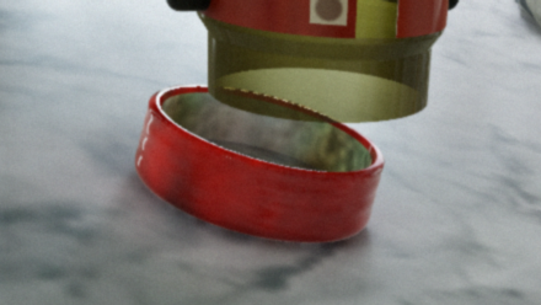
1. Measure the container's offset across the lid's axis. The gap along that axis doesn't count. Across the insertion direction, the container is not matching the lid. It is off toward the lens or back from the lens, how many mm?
Back from the lens, 2.8 mm.
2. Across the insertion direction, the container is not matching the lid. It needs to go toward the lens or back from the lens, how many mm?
Toward the lens, 2.8 mm.
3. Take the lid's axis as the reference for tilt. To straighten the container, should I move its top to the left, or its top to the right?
Top to the right
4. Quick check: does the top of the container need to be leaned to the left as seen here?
No.
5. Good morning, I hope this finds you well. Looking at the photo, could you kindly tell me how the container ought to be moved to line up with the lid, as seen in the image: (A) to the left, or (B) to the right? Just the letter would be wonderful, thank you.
A
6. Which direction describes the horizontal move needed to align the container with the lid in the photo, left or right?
Left
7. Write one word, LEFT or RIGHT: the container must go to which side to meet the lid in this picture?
LEFT
